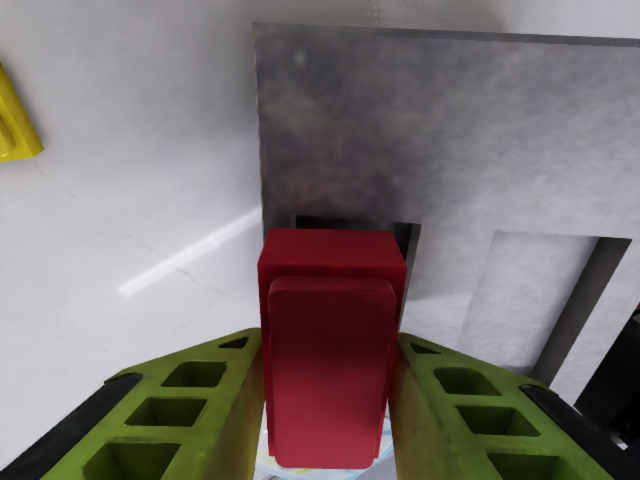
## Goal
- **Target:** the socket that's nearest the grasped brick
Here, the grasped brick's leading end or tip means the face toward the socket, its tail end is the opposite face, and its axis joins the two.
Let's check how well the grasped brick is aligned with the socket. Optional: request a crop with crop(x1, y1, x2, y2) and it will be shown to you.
crop(130, 110, 500, 480)
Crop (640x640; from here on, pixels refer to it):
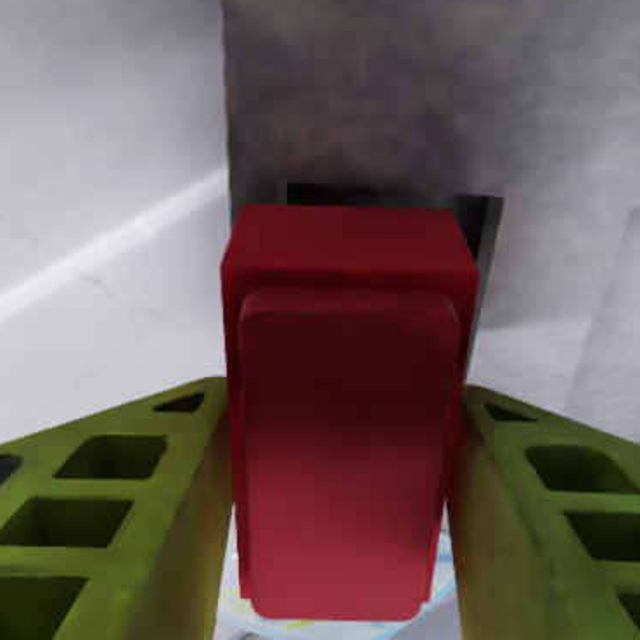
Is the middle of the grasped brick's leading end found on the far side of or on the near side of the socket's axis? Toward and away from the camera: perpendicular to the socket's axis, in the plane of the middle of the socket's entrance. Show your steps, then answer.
Leading end at (339, 375), socket at (373, 352)
Gap along the axis ≈ 9.1 mm
Pushed straight in, it lands at (342, 340)
Its miss has a component of 9.4 px to the near side
Scale that way ≈ 4.1 px/mm
Offset = 9.4 / 4.1 = 2.3 mm
Answer: Near side
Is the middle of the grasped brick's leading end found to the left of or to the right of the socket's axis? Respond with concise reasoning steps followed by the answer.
Leading end at (339, 375), socket at (373, 352)
Gap along the axis ≈ 9.1 mm
Pushed straight in, it lands at (342, 340)
Its miss has a component of 31.5 px left
Scale that way ≈ 5.34 px/mm
Offset = 31.5 / 5.34 = 5.9 mm
Answer: Left
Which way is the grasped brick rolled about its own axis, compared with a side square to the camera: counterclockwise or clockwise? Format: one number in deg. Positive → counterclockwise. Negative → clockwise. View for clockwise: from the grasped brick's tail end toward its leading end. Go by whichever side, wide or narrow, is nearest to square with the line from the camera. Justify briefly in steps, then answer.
Across its leading end, its midline runs from (247, 373) to (431, 377)
Square to the camera, that would run from (248, 376) to (431, 373)
So it's rolled about 3° clockwise
Answer: -3
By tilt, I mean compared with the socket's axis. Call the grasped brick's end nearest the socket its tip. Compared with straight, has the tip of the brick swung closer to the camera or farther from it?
farther
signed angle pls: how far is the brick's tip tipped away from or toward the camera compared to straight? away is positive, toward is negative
+4°
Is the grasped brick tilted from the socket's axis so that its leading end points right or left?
Left
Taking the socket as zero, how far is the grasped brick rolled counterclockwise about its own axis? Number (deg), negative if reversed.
1
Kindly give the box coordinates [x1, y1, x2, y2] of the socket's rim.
[277, 180, 505, 480]
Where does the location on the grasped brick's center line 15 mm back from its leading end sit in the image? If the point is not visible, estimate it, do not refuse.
(340, 440)
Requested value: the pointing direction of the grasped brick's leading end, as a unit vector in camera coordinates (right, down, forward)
[0.00, -0.43, 0.90]
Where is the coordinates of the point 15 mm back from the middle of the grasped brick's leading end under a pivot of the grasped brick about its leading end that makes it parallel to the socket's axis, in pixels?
(333, 445)
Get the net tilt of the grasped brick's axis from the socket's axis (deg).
6
